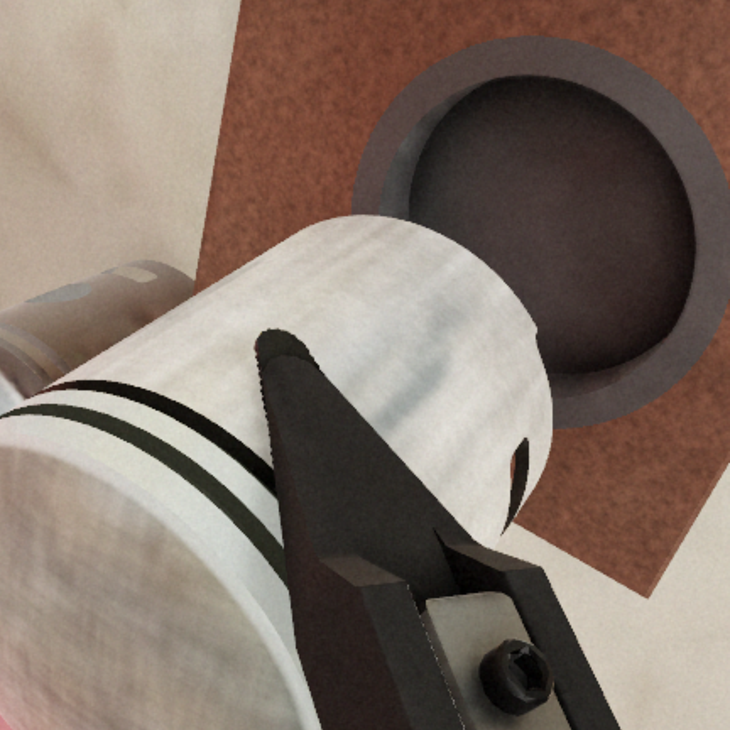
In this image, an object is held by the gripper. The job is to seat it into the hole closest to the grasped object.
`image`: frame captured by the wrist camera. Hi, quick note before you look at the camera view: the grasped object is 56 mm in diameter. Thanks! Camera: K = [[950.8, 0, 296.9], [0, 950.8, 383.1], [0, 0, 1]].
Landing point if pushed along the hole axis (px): (479, 313)

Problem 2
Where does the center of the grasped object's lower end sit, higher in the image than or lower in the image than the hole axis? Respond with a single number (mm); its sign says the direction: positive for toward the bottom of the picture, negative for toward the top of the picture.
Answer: 14

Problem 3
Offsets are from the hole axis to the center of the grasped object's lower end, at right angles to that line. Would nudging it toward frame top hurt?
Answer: No
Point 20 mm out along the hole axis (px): (475, 278)
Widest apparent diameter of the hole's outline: 331 px
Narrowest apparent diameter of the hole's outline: 308 px

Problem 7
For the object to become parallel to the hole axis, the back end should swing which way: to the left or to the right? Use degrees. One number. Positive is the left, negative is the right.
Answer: 2

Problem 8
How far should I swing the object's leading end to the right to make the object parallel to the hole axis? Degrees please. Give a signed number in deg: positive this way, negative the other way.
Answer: 2
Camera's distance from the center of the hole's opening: 17.6 cm
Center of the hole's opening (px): (521, 246)
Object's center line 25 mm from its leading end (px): (307, 460)

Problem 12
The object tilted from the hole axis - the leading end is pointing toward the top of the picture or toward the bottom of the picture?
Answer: Up
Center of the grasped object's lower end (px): (386, 383)
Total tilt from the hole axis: 4 degrees
